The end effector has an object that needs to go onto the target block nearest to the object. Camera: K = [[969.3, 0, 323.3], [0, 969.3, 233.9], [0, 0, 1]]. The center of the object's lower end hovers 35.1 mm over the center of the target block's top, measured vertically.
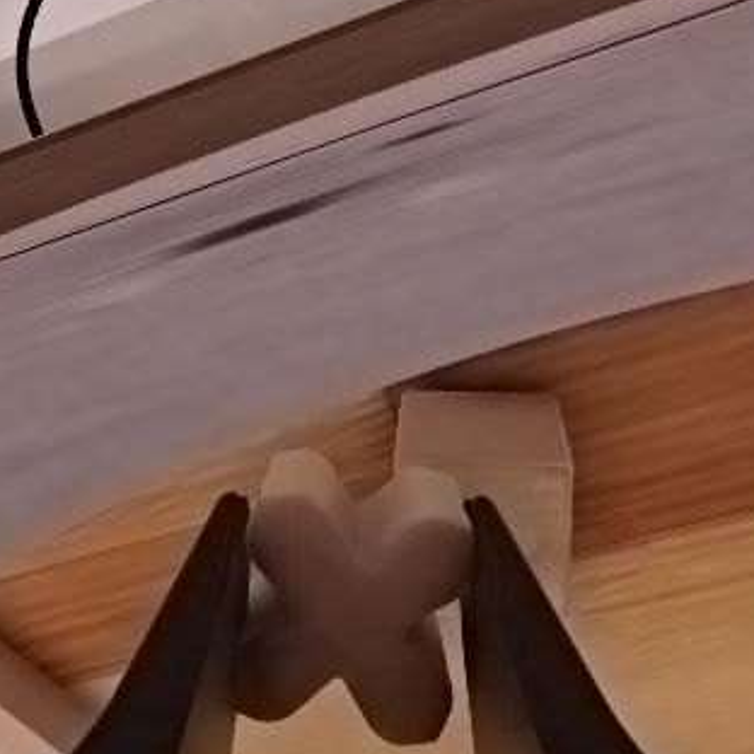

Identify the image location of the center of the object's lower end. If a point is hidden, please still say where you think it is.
(350, 551)
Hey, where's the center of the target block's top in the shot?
(482, 543)
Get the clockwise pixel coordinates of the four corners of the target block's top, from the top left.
(393, 458), (575, 464), (569, 625), (395, 616)
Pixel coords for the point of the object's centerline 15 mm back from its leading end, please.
(349, 590)
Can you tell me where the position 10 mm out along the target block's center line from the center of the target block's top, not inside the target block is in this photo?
(484, 577)
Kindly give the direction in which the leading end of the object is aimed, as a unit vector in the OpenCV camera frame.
[0.04, 0.01, 1.00]
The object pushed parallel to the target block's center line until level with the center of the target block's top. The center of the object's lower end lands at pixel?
(371, 434)
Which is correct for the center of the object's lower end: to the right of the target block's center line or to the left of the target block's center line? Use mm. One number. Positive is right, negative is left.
-19.6
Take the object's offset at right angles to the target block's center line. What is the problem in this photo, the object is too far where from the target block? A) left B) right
A
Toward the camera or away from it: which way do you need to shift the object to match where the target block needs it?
Away
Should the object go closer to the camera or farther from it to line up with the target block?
Farther
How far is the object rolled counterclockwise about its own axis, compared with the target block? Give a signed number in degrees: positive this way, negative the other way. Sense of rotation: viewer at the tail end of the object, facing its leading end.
-9
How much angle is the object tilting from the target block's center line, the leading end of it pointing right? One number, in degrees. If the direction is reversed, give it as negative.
-5
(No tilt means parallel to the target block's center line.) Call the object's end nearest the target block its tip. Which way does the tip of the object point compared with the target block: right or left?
Left
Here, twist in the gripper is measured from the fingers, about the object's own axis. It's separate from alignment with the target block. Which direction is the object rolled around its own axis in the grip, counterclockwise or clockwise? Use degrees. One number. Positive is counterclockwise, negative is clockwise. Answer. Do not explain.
-8
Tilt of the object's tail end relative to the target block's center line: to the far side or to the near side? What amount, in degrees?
15° to the near side
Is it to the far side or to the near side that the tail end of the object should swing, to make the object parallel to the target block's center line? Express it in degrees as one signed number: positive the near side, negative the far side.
-15
